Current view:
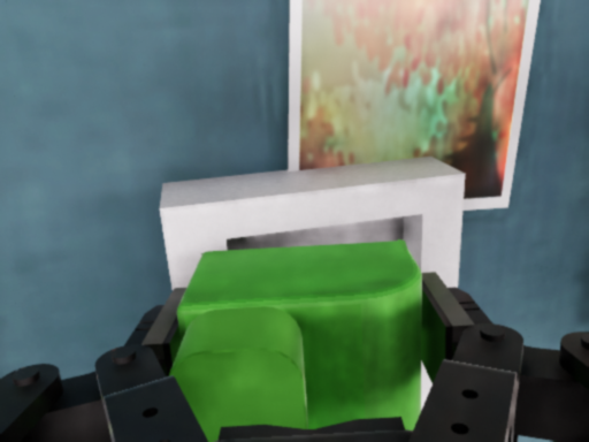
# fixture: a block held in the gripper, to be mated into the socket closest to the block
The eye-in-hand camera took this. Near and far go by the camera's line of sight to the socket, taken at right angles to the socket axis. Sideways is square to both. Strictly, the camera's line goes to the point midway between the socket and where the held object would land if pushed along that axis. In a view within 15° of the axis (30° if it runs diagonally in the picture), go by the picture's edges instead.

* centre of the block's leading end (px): [308, 335]
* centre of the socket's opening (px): [330, 314]
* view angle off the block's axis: 30°
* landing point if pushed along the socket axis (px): [302, 320]
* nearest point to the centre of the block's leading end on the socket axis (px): [338, 328]
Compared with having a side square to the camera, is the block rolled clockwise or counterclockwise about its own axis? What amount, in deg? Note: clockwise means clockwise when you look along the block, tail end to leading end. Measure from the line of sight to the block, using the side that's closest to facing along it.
0°
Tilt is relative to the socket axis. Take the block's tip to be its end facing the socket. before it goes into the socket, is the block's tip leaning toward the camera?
no
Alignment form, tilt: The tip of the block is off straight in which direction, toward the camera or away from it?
The tip is off straight by 7° away from the camera.
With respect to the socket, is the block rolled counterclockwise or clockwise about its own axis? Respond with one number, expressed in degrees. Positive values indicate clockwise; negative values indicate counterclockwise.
0
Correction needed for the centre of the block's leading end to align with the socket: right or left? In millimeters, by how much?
right, 10 mm
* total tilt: 12°
